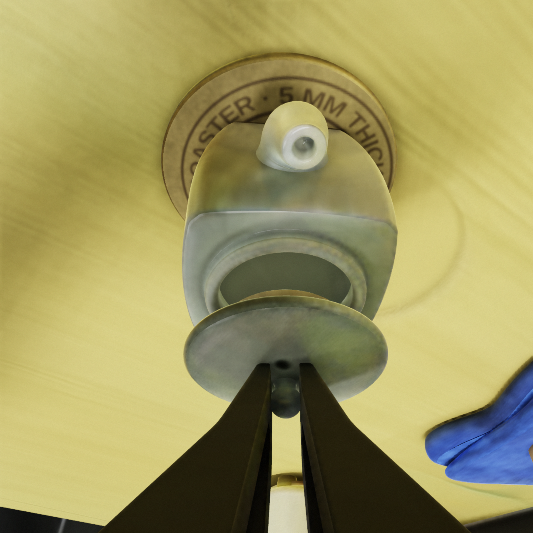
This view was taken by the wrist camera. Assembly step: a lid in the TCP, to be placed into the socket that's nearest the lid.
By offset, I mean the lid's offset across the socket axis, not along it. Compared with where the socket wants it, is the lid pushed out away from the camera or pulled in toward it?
Pushed out

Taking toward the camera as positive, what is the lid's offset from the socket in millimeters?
-3.2 mm

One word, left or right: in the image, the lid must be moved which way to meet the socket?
right

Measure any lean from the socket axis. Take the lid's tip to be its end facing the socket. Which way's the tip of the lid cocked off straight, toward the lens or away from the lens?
Toward
